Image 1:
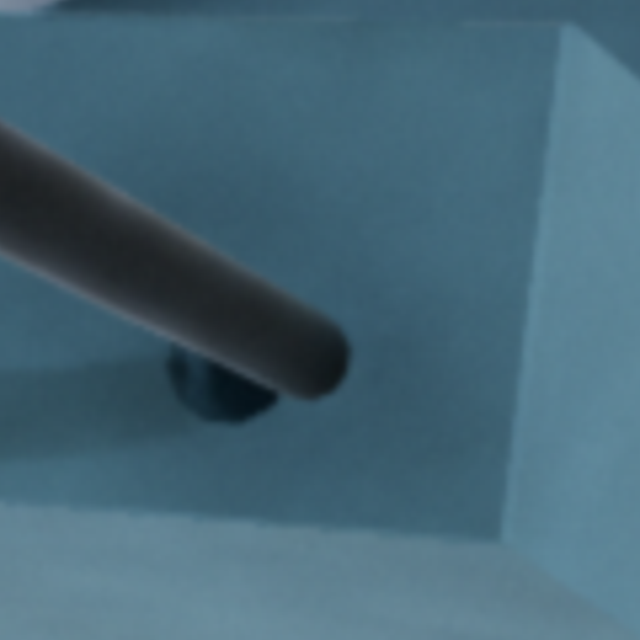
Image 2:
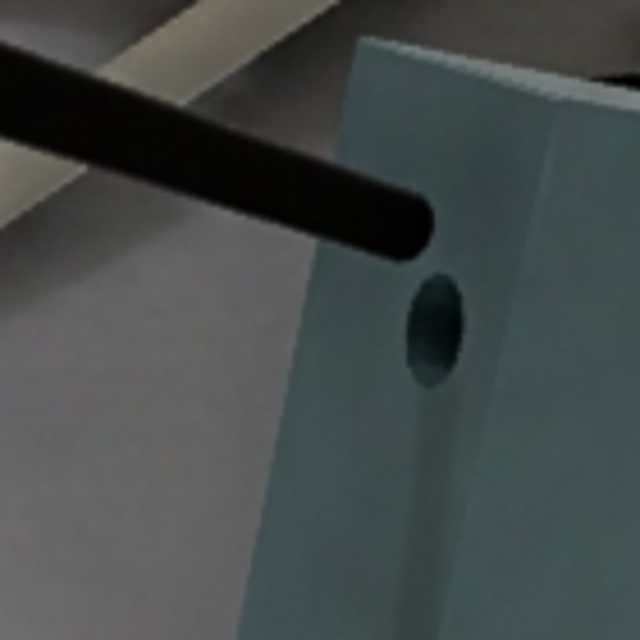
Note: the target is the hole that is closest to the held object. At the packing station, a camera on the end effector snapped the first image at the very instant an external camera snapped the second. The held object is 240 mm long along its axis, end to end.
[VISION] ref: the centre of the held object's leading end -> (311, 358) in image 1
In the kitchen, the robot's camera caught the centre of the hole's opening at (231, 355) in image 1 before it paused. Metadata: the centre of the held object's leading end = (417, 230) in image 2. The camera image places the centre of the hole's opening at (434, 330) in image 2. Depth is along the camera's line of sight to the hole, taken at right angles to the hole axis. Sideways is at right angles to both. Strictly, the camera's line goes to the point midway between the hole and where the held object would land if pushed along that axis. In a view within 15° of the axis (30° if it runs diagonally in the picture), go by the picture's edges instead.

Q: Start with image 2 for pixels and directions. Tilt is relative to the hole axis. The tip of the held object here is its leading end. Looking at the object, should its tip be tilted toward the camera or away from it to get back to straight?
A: toward
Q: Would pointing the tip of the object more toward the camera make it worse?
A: No
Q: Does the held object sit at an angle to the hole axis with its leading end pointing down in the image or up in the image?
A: Down
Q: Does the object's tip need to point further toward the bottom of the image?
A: No
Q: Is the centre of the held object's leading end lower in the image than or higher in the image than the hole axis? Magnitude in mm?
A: Higher, 5.9 mm
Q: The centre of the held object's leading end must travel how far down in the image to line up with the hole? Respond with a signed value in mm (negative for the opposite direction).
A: 5.9
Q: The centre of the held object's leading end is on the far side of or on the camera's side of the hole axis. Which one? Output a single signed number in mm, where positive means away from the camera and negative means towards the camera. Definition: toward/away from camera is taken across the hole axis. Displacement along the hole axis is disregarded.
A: -1.7
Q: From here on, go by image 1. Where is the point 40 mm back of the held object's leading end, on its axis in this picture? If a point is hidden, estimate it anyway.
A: (33, 207)
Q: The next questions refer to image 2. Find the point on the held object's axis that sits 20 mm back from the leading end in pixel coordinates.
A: (145, 139)
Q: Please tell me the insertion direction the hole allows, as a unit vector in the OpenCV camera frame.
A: [0.85, 0.07, 0.53]
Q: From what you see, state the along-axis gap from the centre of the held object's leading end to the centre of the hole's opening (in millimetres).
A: 3.1 mm
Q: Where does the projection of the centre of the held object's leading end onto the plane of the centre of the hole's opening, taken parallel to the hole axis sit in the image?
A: (460, 237)
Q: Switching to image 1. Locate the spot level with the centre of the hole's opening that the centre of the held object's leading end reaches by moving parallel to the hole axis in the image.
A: (338, 377)
